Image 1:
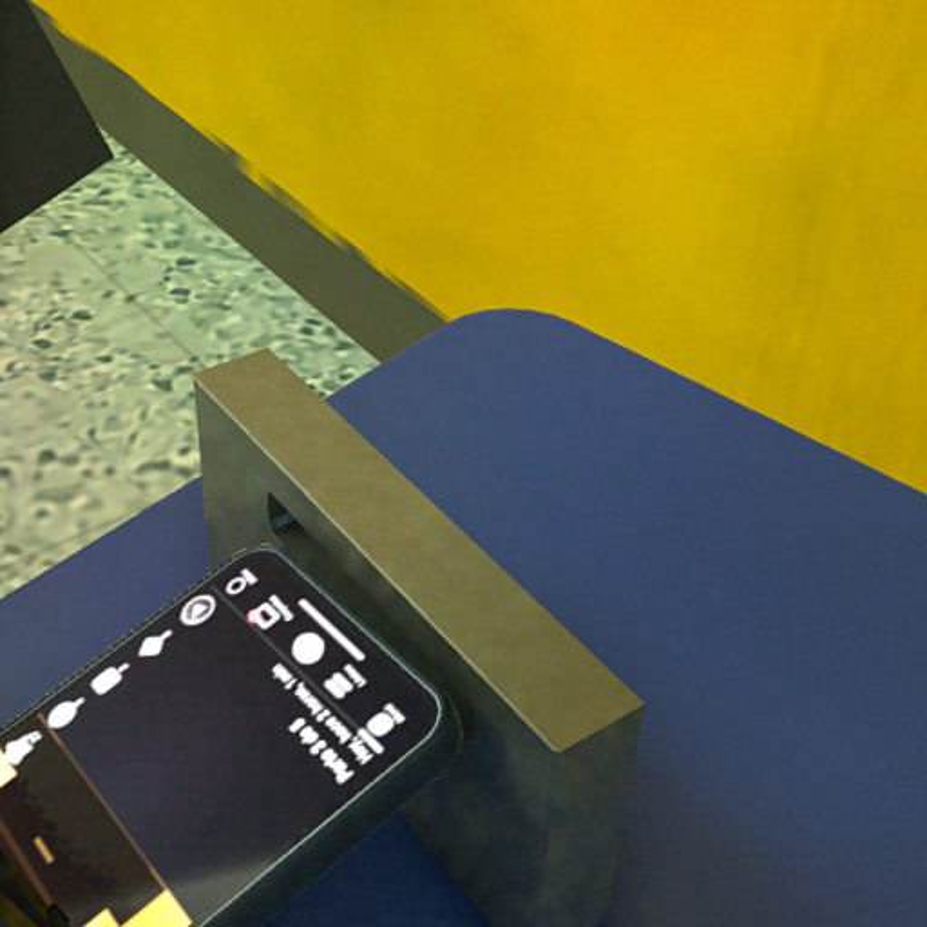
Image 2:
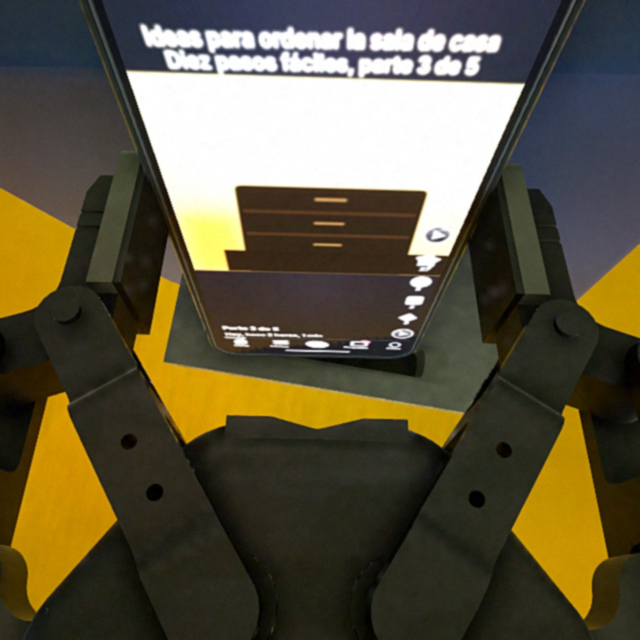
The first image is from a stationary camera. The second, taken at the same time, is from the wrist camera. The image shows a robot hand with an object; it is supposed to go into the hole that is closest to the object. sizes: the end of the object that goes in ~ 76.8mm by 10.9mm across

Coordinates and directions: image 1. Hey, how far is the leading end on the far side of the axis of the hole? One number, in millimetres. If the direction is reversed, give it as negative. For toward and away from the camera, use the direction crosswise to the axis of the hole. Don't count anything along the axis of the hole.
-3.9
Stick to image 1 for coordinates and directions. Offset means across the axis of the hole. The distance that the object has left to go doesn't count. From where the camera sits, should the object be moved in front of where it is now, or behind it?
behind
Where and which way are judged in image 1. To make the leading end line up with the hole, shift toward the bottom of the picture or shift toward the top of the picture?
Up
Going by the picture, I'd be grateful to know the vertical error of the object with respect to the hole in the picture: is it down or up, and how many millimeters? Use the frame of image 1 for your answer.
Down, 3.5 mm
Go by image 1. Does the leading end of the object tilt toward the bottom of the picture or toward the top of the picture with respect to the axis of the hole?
Up
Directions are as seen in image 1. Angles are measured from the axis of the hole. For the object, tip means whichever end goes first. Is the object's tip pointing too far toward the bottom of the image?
No
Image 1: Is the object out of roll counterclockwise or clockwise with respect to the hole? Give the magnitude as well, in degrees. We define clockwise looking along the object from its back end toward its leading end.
8° counterclockwise
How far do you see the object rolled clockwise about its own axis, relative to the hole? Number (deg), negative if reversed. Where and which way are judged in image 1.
-8
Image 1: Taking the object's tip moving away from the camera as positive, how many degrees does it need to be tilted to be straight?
12°
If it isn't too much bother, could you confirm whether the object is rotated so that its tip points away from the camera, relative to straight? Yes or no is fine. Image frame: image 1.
No
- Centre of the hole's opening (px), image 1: [363, 611]
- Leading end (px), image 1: [368, 626]
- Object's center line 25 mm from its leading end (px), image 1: [271, 704]
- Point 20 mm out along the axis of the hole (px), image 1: [279, 650]
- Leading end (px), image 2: [313, 346]
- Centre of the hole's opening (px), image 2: [326, 347]
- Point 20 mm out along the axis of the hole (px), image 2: [328, 340]
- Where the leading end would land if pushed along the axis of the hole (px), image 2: [313, 347]
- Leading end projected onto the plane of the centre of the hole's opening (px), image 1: [377, 623]
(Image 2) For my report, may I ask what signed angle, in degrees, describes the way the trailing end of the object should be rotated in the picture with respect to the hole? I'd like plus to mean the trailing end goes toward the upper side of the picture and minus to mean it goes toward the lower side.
-18°
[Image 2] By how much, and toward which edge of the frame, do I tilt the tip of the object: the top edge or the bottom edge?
18° toward the top edge
